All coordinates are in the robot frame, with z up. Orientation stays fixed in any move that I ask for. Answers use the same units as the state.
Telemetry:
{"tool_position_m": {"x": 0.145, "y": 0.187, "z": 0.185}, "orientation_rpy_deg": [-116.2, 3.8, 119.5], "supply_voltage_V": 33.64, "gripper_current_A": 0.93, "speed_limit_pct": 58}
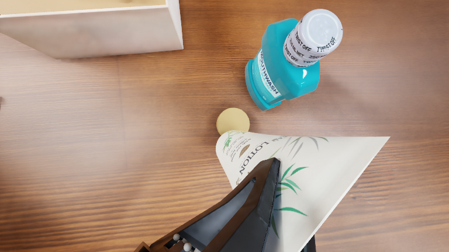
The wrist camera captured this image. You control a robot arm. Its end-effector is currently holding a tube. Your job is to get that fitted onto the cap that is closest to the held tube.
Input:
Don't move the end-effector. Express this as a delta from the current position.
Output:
{"x": 0.000, "y": 0.000, "z": 0.000}
